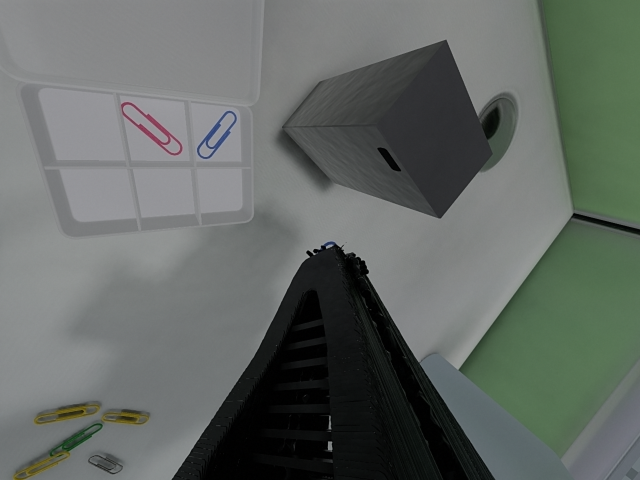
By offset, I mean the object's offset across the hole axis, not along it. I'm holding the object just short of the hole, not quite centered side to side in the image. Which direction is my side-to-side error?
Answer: Rightward.

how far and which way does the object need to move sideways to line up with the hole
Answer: 3.5 mm left

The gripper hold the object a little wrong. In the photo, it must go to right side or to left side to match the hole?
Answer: Left side

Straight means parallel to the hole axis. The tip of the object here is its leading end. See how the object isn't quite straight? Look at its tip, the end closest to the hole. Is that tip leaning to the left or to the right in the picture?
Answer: Left

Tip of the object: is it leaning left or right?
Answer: Left.

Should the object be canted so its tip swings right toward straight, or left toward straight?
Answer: Right

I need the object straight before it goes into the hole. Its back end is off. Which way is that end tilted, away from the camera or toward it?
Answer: Away from the camera.

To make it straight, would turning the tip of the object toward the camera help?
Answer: No
